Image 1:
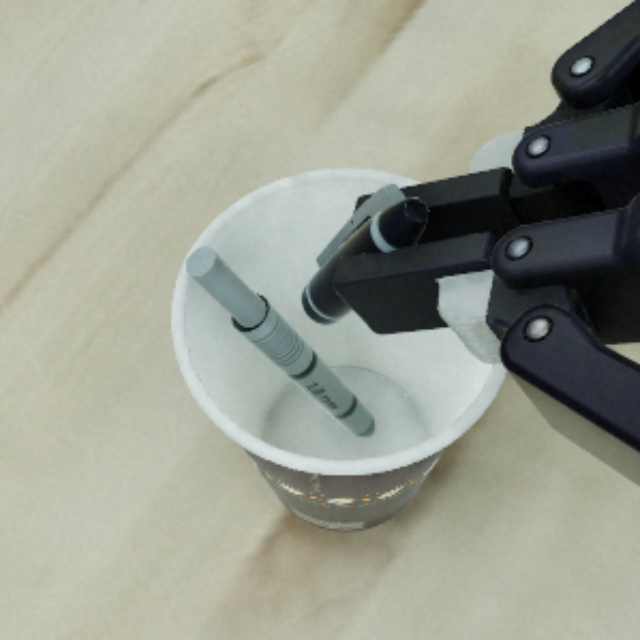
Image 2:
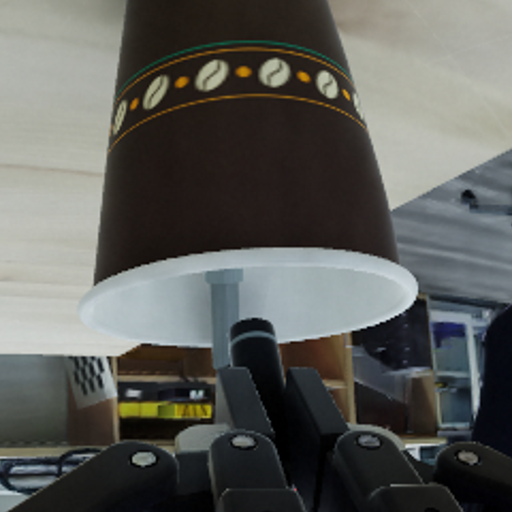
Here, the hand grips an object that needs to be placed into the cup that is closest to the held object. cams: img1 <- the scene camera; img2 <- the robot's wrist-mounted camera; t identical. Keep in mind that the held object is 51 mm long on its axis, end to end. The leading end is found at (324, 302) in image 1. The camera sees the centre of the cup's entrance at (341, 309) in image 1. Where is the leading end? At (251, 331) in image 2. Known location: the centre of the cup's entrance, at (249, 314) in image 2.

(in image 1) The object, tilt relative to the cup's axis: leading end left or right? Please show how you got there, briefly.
Leading end at (324, 302)
50 mm back along its center line: (415, 211)
If it were straight, that would be at (315, 179)
The difference has a component of 98.8 px right
At about 5.0 px/mm, that's 98.8 / 5.0 = 19.8 mm
Its rear end leans asin(19.8 / 50) = 23° that way, so its leading end points left
Answer: Left

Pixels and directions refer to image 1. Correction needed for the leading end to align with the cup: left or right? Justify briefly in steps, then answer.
Leading end at (324, 302), cup at (341, 309)
Gap along the axis ≈ 3.8 mm
Pushed straight in, it lands at (324, 309)
Its miss has a component of 17.1 px left
Scale that way ≈ 3.9 px/mm
Offset = 17.1 / 3.9 = 4.4 mm
Answer: Right

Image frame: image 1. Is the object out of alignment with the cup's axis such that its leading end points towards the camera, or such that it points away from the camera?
Away
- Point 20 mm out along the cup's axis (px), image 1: (340, 268)
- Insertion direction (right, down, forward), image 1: [0.04, 0.33, 0.94]
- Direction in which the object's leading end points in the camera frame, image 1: [-0.36, 0.22, 0.91]
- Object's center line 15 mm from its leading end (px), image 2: (258, 379)
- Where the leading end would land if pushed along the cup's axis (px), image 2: (250, 317)
